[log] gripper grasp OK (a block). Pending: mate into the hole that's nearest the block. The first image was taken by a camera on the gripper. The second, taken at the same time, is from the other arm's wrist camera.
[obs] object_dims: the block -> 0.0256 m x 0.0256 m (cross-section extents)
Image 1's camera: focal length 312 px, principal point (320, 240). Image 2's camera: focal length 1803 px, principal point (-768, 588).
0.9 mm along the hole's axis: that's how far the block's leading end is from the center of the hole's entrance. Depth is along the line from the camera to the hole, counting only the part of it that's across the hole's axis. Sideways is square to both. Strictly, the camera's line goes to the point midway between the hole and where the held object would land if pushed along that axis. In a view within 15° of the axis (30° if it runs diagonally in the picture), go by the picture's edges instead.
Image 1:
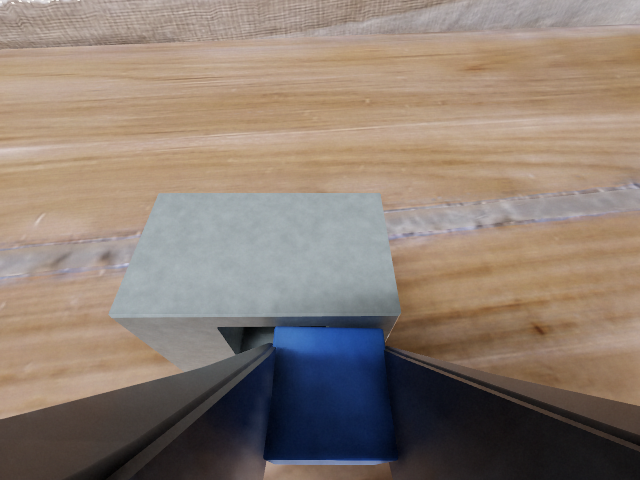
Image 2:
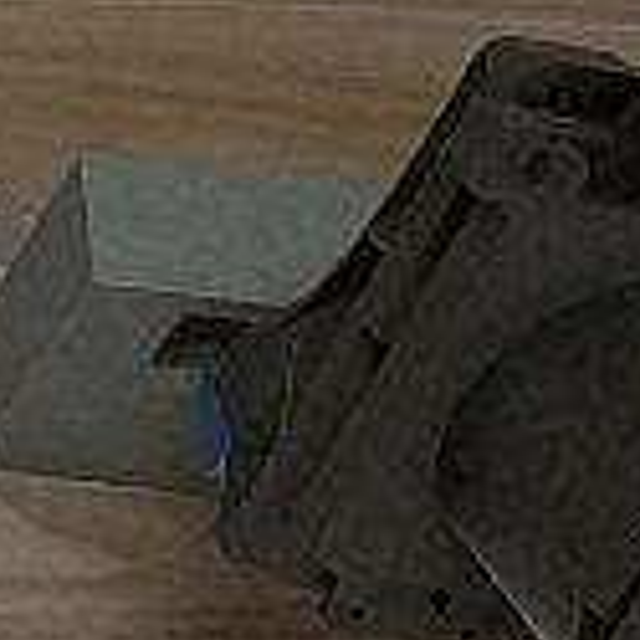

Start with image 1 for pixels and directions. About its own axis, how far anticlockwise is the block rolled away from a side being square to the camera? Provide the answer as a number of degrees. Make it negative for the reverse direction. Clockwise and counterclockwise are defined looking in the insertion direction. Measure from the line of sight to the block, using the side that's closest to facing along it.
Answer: -4
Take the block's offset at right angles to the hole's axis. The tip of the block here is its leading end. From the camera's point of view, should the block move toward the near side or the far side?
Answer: Toward the far side.
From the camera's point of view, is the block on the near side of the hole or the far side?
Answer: The near side.
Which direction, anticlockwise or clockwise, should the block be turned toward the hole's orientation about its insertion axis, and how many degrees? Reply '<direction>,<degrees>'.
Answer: anticlockwise,2
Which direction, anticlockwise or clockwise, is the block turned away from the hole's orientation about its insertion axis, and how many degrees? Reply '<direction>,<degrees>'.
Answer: clockwise,2
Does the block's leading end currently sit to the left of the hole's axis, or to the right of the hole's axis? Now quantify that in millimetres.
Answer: Right, 12.8 mm
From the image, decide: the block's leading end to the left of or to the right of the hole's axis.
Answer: Right
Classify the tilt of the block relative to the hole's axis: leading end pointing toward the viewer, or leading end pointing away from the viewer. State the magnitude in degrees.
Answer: Away, 1 deg
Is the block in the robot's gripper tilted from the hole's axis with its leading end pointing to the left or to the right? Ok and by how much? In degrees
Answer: Right, 1 deg
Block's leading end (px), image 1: (326, 344)
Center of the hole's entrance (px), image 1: (278, 344)
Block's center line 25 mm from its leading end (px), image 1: (327, 459)
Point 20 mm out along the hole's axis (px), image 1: (272, 429)
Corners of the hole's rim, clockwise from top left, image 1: (216, 326), (329, 326), (326, 358), (238, 359)
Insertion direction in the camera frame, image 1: [-0.01, -0.80, 0.60]
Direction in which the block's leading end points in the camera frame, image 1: [0.00, -0.79, 0.61]
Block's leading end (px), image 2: (281, 361)
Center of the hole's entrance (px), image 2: (217, 357)
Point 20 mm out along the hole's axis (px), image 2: (227, 429)
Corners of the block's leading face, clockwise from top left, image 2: (255, 316), (373, 335), (306, 403), (195, 385)
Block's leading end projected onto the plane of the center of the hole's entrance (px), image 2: (281, 357)
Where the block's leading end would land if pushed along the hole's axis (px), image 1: (326, 341)
